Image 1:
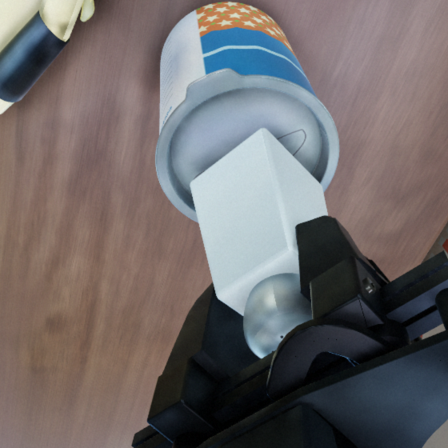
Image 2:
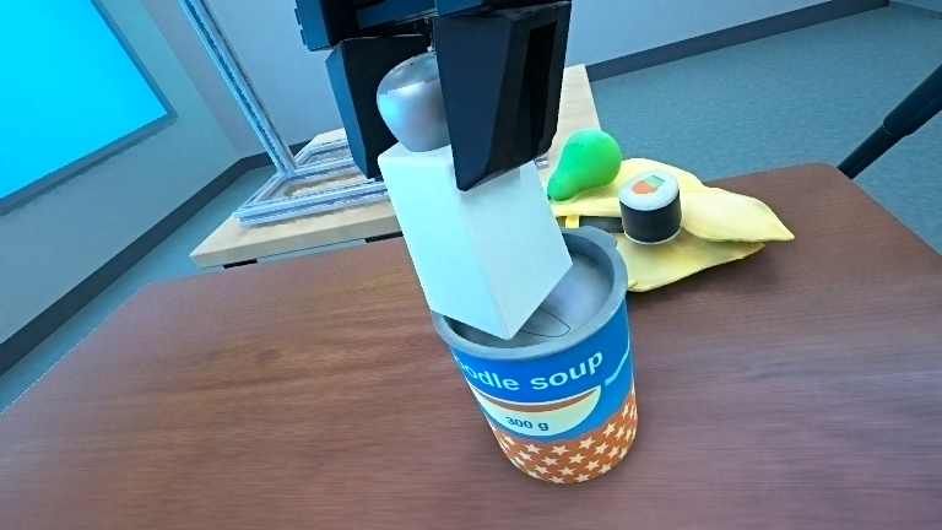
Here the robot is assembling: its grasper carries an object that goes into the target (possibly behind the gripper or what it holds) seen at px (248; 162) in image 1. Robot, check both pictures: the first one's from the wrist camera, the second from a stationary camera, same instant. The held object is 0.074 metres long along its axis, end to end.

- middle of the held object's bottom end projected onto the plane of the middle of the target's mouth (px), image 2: [502, 293]
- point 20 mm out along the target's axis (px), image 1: [255, 195]

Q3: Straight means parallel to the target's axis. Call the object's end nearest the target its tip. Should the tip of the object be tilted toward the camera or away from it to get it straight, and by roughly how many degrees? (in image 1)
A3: Away from the camera, 2°

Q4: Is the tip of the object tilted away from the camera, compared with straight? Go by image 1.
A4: No

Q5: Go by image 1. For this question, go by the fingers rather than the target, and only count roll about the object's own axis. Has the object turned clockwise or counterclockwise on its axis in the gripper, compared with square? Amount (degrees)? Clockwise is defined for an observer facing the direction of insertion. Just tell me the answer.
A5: 0°
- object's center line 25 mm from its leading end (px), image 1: [266, 229]
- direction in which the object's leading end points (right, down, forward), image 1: [-0.12, -0.65, 0.75]

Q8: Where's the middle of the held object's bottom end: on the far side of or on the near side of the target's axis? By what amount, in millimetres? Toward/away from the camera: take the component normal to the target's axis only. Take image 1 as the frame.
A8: far side, 8.3 mm

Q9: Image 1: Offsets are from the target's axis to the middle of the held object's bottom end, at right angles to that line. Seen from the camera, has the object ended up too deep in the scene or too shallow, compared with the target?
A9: Too deep
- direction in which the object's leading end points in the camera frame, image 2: [0.31, 0.77, 0.56]
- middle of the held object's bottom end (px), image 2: [501, 288]
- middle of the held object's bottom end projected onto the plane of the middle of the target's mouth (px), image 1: [256, 180]
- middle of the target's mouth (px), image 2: [523, 281]
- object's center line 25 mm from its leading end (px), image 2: [478, 226]
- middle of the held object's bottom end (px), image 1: [256, 183]

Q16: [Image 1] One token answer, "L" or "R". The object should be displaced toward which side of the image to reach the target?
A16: L

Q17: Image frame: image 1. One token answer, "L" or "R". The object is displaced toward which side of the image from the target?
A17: R

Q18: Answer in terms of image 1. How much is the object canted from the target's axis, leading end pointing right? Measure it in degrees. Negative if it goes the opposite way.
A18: 0
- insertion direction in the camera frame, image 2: [0.29, 0.78, 0.56]
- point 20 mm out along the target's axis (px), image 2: [509, 232]
